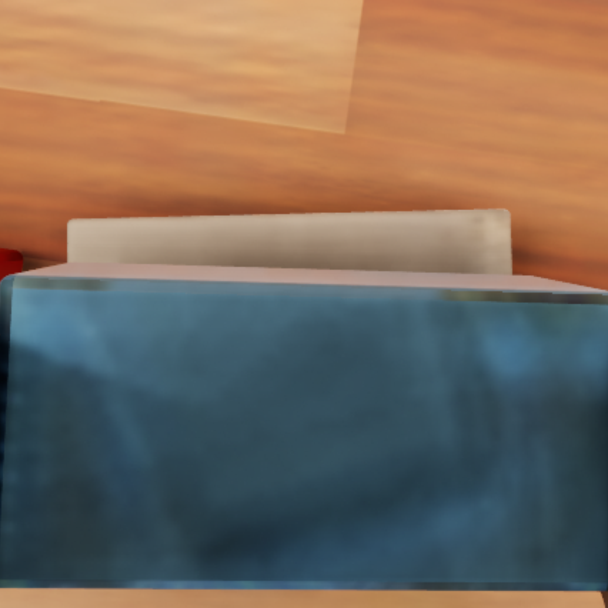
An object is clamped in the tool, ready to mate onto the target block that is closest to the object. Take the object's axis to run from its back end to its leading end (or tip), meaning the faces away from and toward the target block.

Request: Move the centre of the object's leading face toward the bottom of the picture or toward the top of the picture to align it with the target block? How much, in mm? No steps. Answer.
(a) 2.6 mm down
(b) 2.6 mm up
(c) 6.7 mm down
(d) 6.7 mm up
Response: d

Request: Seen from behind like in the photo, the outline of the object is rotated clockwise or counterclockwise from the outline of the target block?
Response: clockwise

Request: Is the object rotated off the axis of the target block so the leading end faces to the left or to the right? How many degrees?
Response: left, 4 deg

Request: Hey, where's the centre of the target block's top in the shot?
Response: [291, 321]

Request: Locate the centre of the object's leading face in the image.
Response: [301, 382]

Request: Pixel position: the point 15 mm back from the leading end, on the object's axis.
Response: [307, 406]

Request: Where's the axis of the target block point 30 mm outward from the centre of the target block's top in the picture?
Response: [281, 352]

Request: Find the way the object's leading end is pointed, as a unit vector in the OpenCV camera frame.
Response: [-0.07, 0.05, 1.00]

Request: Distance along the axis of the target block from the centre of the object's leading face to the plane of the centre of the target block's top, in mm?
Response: Hard to tell when looking along the axis: probably 0 to 12 mm. A side view would help.

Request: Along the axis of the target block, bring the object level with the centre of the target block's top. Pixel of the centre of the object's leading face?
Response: [302, 371]
